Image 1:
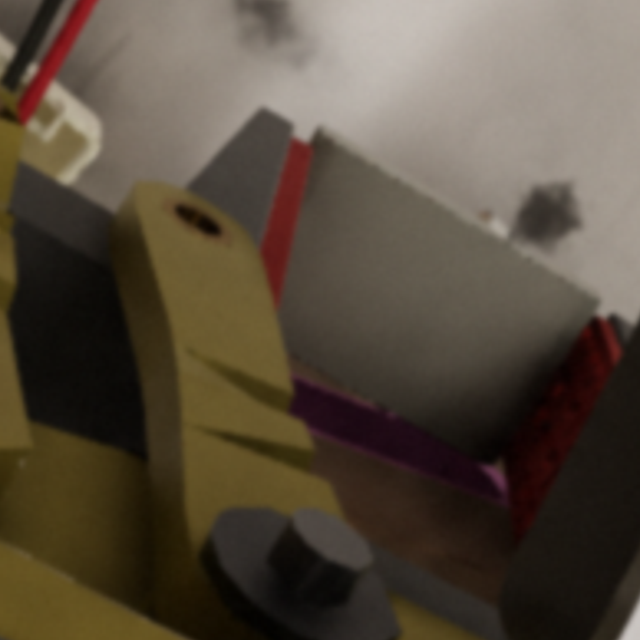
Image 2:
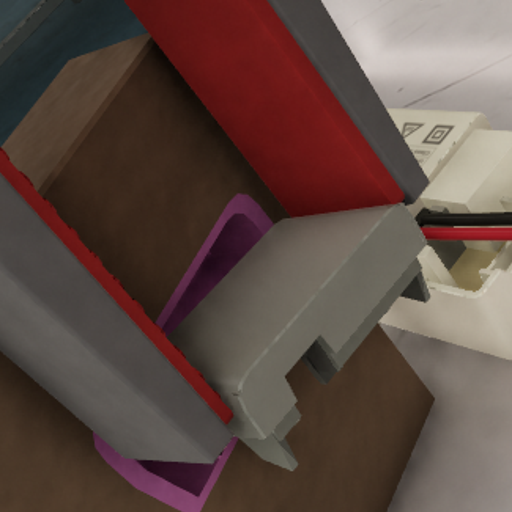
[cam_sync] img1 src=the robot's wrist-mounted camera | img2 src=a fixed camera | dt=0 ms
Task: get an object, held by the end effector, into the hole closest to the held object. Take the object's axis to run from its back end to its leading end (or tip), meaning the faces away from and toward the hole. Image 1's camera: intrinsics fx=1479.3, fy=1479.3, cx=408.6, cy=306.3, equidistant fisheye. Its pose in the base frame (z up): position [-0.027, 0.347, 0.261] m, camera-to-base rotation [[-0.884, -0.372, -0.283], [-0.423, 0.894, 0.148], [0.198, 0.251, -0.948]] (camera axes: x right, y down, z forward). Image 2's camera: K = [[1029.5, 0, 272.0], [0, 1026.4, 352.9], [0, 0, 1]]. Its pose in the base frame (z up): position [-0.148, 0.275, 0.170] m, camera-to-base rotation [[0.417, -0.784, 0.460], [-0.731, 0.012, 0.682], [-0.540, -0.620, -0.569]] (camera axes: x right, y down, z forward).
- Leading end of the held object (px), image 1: (357, 373)
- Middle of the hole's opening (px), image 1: (339, 416)
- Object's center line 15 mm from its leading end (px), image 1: (419, 273)
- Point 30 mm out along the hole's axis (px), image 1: (439, 204)
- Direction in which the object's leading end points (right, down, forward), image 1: [-0.52, 0.83, 0.20]
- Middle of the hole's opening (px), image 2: (215, 353)
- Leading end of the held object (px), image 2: (238, 335)
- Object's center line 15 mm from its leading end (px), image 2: (304, 335)
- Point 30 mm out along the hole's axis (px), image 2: (367, 350)
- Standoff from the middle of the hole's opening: 6.7 mm
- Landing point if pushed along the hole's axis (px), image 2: (208, 336)
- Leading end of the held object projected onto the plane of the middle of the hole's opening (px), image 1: (335, 420)
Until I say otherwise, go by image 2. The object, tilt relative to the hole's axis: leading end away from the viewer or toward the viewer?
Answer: Away
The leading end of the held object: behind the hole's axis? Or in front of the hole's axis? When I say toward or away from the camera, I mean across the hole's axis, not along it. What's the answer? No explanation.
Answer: In front
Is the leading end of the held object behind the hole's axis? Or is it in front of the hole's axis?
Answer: In front
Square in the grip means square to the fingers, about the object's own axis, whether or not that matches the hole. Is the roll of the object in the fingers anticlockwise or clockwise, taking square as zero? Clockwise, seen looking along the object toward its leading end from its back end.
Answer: Clockwise
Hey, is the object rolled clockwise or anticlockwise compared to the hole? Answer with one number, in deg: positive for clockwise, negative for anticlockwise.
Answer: 10
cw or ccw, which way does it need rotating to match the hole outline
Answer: ccw
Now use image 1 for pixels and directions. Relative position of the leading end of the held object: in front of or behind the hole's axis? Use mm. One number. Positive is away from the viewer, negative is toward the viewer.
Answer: -2.9
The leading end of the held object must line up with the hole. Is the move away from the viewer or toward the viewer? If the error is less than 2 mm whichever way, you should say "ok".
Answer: Away
